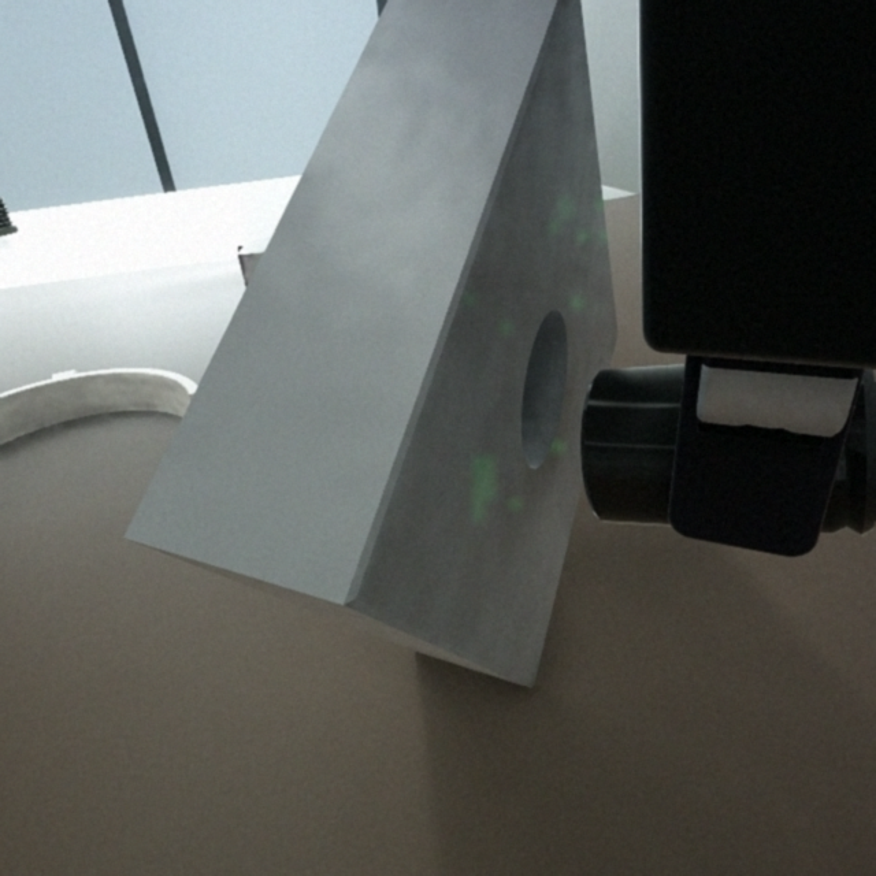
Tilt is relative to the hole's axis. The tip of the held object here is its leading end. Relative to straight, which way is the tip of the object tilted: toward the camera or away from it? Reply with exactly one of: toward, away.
away

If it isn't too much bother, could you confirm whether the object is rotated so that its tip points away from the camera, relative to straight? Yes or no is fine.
Yes

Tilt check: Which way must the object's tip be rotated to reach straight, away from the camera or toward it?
The tip must be rotated 6° toward the camera.

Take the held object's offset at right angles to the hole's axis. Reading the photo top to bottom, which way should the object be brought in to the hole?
Toward the top

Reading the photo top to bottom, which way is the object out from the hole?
Toward the bottom

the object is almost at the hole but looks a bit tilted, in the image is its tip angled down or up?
its tip is angled down.

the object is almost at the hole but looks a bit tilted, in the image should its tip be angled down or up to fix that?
its tip should be angled up.

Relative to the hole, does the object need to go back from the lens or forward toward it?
Forward toward the lens, 5.8 mm.

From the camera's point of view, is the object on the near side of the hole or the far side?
The far side.
